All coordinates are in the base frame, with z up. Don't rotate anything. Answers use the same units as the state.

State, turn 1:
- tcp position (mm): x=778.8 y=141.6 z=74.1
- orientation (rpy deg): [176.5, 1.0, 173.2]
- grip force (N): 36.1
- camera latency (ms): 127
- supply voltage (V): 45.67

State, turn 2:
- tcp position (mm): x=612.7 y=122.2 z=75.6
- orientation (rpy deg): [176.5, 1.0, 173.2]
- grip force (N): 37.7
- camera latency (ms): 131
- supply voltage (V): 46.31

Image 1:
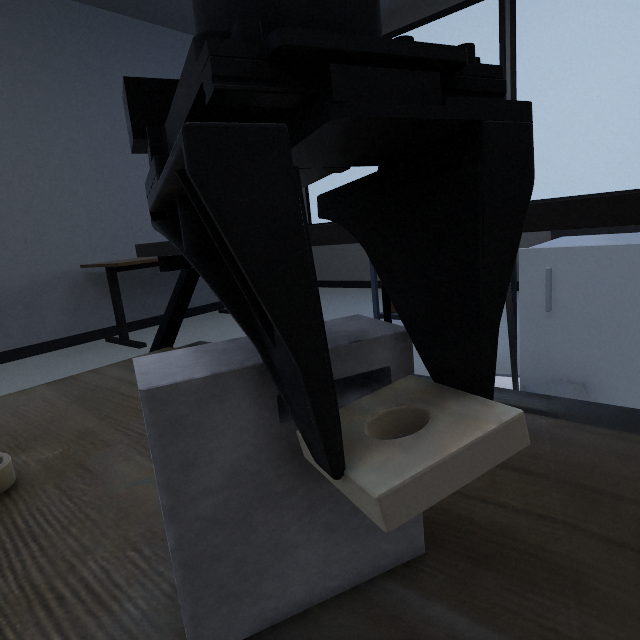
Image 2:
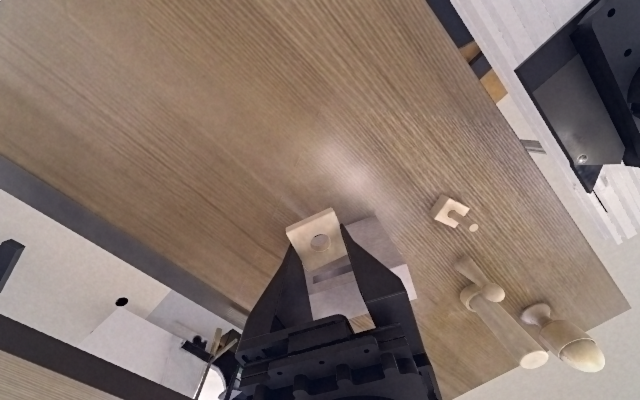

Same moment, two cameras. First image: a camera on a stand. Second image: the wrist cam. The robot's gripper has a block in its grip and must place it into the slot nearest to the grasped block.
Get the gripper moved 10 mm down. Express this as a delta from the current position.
x=0.0 y=0.0 z=-10.0
